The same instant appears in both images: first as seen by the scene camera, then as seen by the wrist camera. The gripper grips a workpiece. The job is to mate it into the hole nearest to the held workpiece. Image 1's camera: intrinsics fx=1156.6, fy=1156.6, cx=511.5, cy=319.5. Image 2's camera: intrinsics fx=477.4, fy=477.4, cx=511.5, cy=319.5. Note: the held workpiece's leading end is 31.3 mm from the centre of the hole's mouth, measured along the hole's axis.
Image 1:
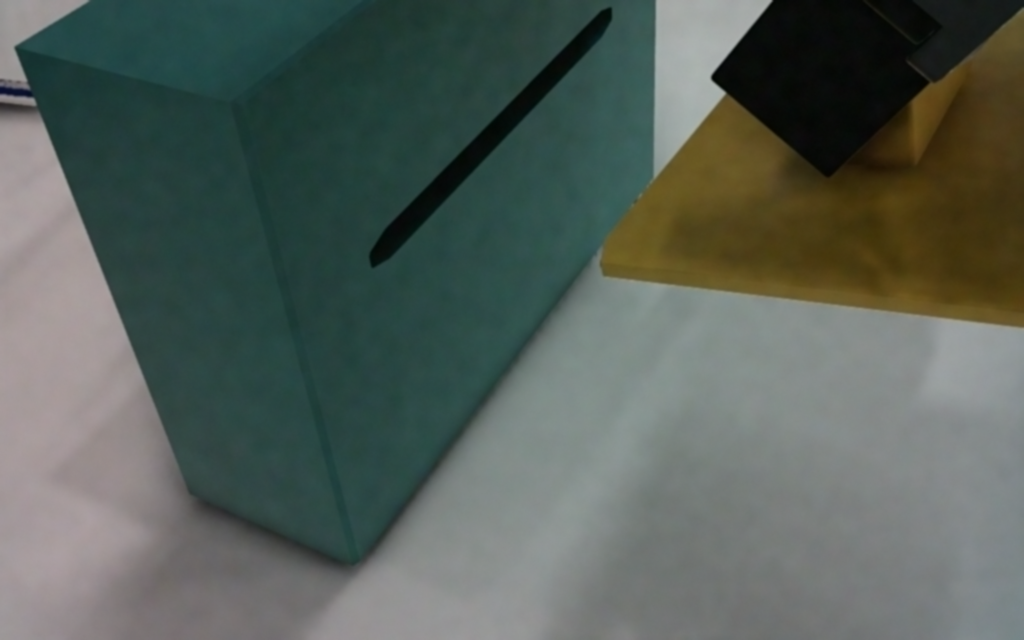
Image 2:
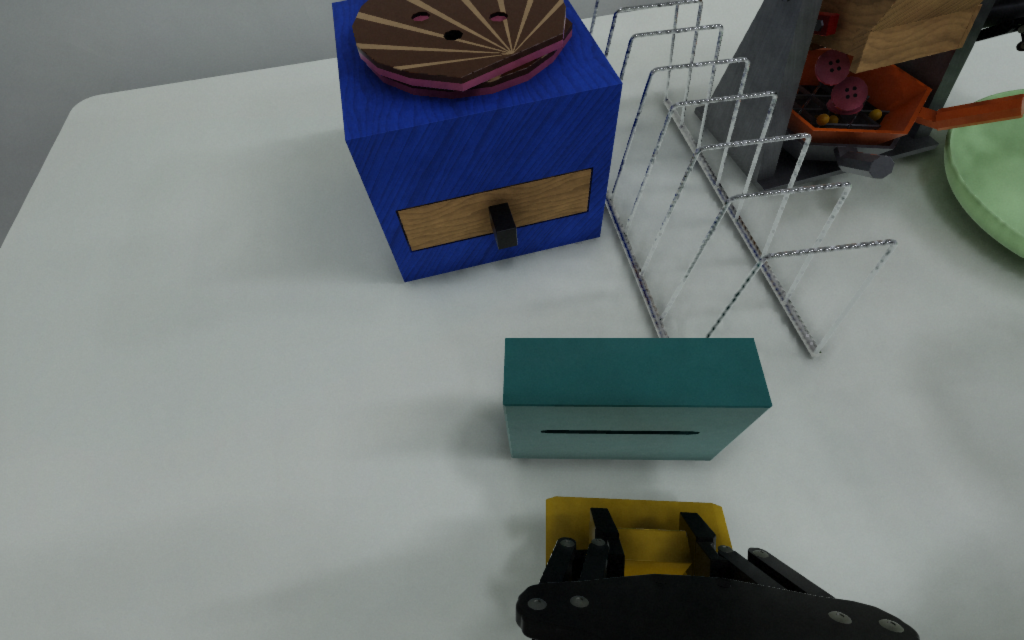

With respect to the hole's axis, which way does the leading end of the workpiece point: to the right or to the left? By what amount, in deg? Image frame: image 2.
left, 1°

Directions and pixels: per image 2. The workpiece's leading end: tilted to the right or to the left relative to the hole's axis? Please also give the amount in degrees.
left, 1°

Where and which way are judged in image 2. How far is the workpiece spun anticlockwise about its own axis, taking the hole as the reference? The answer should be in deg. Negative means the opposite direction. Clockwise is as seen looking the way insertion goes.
-1

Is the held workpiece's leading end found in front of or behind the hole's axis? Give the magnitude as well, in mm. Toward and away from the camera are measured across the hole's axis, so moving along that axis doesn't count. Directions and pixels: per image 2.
in front, 6 mm

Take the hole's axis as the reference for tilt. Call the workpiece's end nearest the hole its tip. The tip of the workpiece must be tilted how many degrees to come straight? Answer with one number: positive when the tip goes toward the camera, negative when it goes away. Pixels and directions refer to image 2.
+12°

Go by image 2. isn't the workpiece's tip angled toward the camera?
no
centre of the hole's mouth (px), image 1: (507, 120)
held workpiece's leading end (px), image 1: (715, 119)
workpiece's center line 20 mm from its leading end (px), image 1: (866, 125)
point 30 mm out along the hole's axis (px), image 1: (700, 166)
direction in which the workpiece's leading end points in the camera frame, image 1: [-0.83, -0.13, 0.54]
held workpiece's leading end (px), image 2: (632, 501)
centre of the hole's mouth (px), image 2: (619, 432)
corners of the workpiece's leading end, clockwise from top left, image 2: (546, 495), (721, 503), (718, 507), (546, 499)
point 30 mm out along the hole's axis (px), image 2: (626, 501)
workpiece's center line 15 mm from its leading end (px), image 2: (637, 539)
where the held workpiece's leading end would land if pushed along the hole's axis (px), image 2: (624, 427)
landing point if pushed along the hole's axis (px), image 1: (508, 74)
